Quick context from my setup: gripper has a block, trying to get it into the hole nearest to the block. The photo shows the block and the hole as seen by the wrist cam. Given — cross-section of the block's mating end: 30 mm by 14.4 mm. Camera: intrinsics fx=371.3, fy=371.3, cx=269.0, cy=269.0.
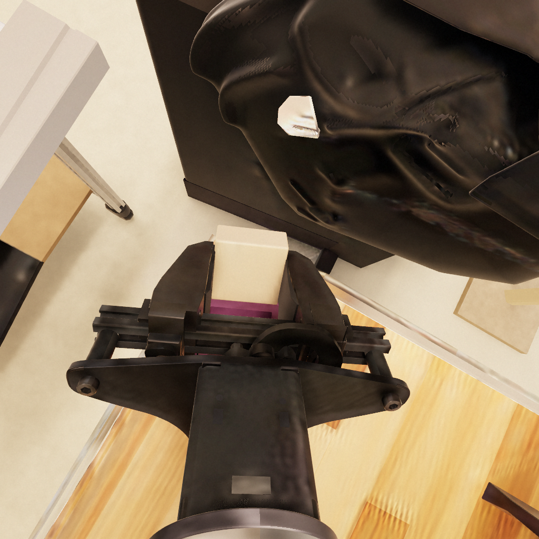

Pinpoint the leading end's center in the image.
[244, 293]
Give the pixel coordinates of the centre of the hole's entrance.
[241, 318]
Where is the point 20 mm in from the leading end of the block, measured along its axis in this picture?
[249, 257]
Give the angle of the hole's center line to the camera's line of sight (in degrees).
54
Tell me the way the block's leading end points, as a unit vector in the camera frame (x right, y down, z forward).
[-0.15, 0.82, 0.55]
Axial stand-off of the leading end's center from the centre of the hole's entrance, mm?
14 mm
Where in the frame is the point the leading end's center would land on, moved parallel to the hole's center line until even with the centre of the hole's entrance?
[241, 317]
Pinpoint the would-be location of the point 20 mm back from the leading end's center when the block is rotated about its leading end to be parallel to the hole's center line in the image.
[250, 254]
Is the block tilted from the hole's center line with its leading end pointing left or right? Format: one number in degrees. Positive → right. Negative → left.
0
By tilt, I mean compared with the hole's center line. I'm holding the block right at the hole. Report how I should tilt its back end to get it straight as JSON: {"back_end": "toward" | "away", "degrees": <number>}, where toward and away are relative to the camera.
{"back_end": "away", "degrees": 6}
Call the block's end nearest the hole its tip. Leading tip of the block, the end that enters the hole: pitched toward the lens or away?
Away
